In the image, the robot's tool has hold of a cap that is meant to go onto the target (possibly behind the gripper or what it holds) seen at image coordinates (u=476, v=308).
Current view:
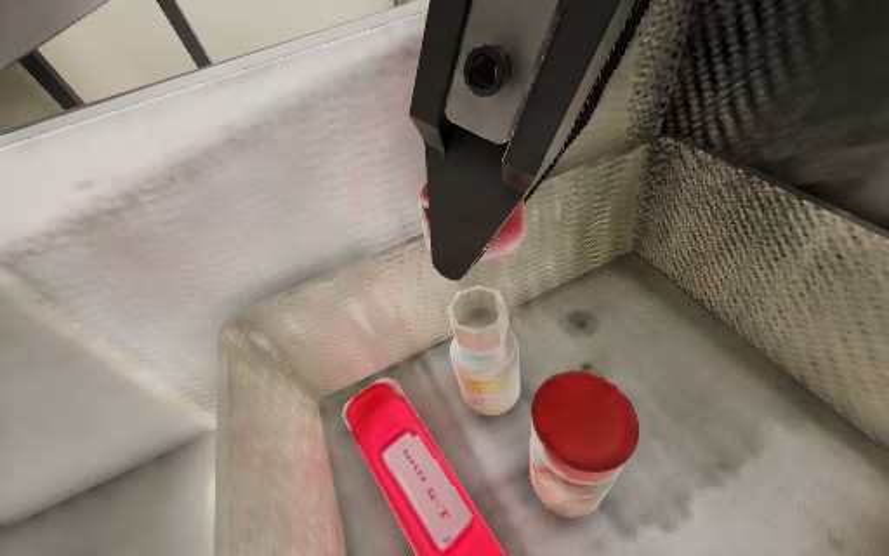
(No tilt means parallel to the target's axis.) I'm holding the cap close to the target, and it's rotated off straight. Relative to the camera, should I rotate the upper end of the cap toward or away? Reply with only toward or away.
toward
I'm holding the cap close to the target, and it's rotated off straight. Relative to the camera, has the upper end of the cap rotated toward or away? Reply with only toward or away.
away
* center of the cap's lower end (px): (473, 237)
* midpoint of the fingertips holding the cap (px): (466, 254)
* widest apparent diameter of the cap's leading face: 98 px
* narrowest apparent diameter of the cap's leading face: 44 px
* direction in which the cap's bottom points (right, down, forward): [0.11, 0.84, 0.54]
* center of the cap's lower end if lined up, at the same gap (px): (464, 237)
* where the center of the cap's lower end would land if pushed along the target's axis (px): (484, 309)
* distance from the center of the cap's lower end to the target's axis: 2 mm
